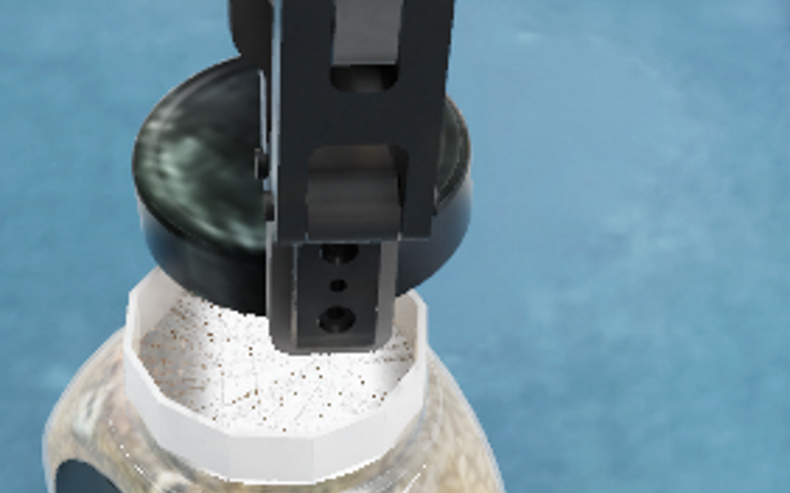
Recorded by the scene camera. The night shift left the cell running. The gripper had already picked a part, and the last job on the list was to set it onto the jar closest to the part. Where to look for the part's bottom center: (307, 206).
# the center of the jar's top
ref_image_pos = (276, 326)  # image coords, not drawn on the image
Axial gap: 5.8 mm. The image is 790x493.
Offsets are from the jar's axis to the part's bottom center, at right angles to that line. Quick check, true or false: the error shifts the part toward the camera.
False

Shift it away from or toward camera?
Toward

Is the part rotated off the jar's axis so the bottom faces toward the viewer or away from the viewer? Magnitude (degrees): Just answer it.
toward, 1°
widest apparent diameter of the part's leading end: 331 px
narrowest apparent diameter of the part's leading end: 215 px
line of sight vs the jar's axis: 45°
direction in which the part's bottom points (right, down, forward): [-0.01, 0.68, 0.74]
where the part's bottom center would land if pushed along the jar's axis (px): (307, 228)
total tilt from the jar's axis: 6°
